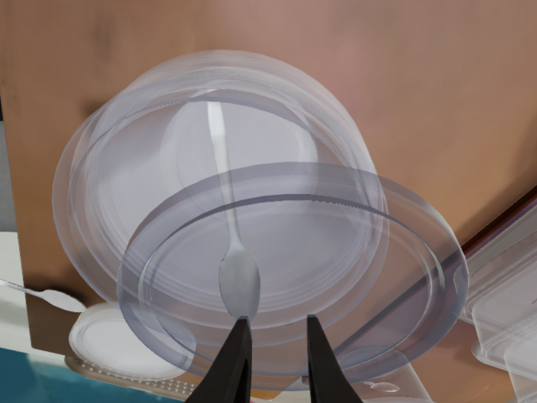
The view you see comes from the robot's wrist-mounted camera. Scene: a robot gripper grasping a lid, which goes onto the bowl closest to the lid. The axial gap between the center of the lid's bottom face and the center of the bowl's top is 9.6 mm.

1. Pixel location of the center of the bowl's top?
(225, 263)

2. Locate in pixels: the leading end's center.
(288, 309)

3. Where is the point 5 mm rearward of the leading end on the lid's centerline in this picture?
(288, 320)

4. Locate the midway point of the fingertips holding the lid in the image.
(278, 323)

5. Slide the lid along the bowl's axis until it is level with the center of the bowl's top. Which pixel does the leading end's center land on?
(287, 290)

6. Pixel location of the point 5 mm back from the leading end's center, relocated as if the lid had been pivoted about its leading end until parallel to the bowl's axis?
(288, 320)

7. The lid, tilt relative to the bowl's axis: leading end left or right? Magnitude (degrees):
0°

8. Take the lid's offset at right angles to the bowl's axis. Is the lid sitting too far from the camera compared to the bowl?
Yes

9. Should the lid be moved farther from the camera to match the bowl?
No

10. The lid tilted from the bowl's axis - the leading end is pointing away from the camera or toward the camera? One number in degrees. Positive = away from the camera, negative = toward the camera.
-3

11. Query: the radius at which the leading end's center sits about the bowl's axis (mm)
27.7 mm
